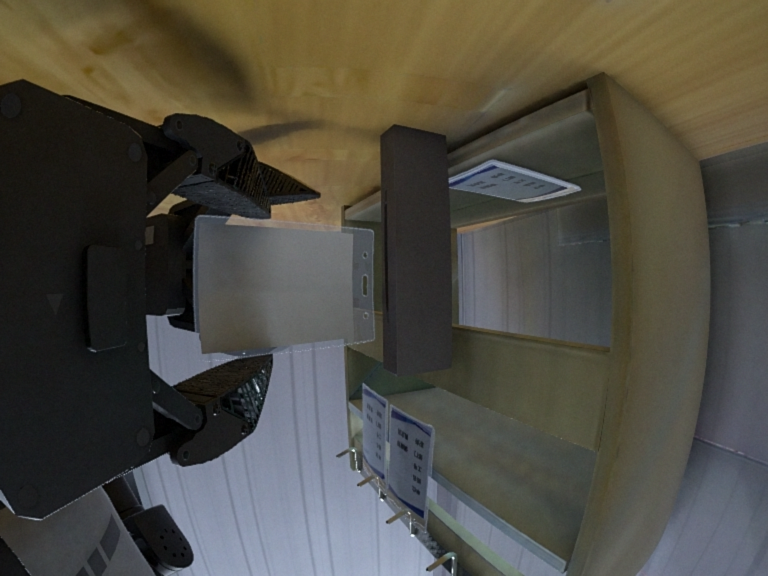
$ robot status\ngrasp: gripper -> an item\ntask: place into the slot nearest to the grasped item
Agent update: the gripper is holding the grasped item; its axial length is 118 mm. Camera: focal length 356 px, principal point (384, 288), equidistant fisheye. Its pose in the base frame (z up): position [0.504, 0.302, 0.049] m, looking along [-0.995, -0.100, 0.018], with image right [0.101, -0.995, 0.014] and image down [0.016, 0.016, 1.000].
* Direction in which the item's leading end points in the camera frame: [0.75, -0.02, 0.66]
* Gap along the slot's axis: 9 mm
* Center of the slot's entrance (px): (386, 255)
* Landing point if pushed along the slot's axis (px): (385, 285)

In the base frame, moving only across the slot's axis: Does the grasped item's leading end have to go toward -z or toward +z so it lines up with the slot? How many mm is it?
-z, 20 mm
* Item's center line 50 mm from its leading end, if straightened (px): (300, 286)

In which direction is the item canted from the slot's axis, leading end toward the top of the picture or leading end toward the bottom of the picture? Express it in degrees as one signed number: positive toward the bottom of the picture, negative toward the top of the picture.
1

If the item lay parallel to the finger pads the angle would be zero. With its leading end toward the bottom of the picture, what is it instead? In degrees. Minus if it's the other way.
0
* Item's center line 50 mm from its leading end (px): (308, 286)
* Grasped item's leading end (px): (373, 285)

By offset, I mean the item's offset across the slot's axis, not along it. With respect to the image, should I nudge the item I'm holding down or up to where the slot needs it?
up

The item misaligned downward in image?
Yes
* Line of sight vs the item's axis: 50°
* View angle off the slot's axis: 64°

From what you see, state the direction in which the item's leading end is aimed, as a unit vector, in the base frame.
[-0.58, -0.81, 0.00]

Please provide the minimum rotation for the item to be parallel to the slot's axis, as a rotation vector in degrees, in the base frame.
[0, 0, 16]

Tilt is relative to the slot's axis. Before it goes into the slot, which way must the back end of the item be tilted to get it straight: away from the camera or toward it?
The back end must be tilted 16° away from the camera.

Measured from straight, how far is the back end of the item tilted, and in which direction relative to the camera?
16°, toward the camera
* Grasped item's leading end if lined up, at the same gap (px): (374, 255)
